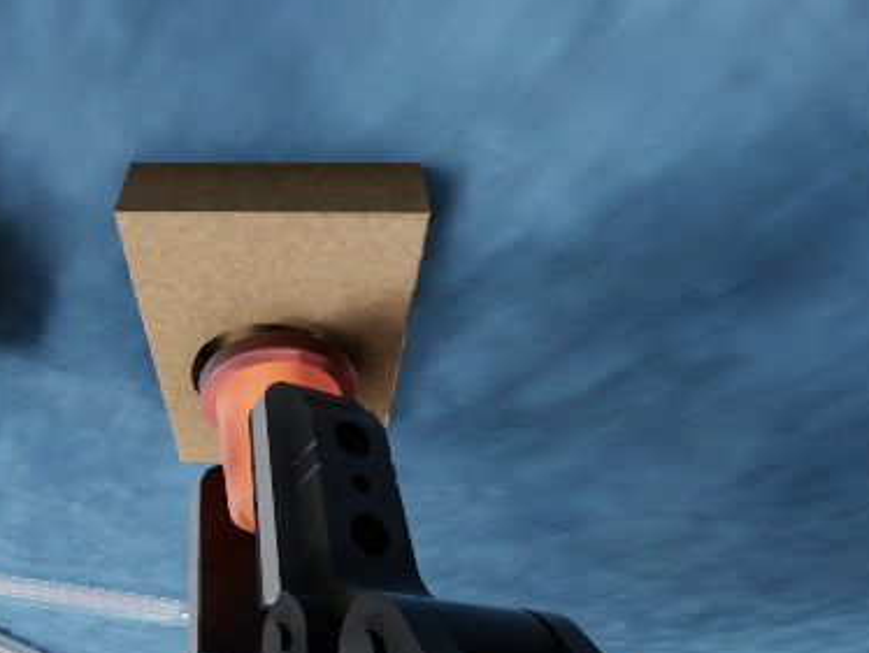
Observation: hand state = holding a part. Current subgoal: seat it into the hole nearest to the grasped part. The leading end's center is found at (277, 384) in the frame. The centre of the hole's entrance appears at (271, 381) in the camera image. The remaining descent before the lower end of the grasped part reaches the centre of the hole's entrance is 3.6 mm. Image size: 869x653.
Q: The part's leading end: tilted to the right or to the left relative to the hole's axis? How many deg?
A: 5° left
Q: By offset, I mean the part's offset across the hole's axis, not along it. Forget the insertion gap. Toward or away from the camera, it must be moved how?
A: Away from the camera
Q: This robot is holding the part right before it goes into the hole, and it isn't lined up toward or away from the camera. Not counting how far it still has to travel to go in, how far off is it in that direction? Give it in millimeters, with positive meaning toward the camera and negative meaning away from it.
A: +3.4 mm
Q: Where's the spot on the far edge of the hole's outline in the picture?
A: (268, 429)
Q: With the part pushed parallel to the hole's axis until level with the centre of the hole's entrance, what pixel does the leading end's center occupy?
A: (278, 372)
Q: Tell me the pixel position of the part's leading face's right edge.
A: (354, 384)
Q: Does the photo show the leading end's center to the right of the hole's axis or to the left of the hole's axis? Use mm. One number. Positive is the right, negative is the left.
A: 1.4
